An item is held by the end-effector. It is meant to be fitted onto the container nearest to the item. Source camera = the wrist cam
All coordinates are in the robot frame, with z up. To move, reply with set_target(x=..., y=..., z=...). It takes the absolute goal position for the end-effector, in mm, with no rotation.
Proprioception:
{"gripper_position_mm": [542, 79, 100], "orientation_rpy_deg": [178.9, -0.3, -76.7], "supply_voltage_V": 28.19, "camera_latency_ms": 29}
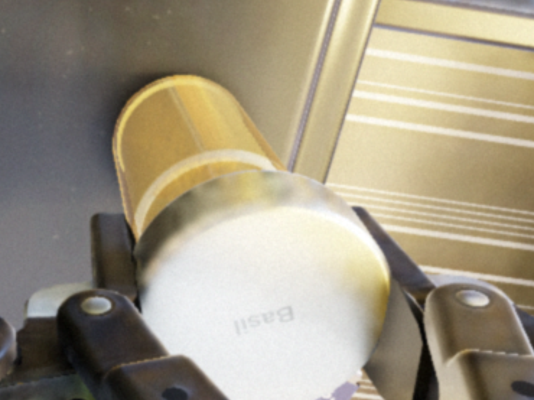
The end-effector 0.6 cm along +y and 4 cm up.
set_target(x=542, y=85, z=140)
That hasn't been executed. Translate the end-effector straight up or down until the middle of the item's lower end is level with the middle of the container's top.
set_target(x=542, y=79, z=55)
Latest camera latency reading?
29 ms
